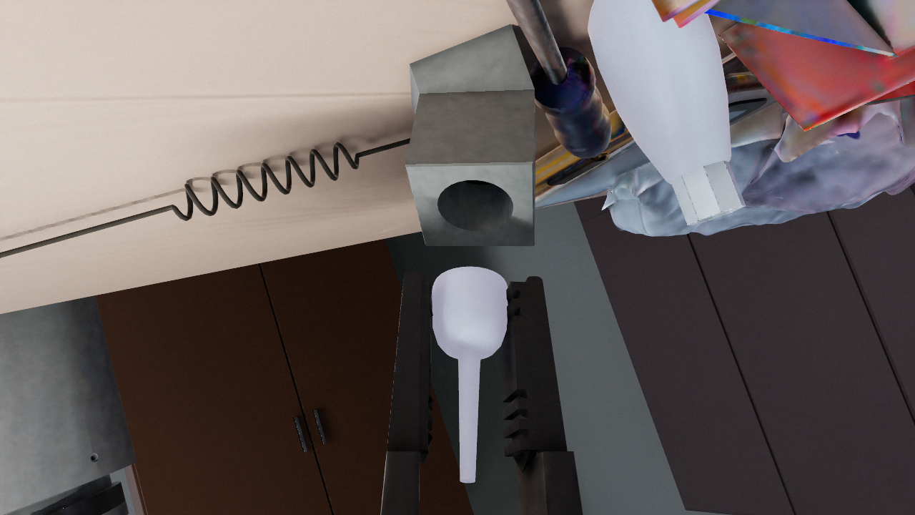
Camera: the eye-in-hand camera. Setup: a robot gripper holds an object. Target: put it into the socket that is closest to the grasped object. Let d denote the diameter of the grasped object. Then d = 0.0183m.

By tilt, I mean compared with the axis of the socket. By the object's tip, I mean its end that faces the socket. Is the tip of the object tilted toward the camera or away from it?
toward
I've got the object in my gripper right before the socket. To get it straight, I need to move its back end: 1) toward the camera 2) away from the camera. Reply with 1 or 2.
1
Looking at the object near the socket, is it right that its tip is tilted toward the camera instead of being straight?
Yes
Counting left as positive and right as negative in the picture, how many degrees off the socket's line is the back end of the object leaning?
-3.9°
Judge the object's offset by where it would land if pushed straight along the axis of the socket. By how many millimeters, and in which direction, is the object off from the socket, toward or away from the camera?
8.2 mm away from the camera
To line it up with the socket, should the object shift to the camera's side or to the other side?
the camera's side
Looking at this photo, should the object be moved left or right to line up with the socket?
It should be moved left.
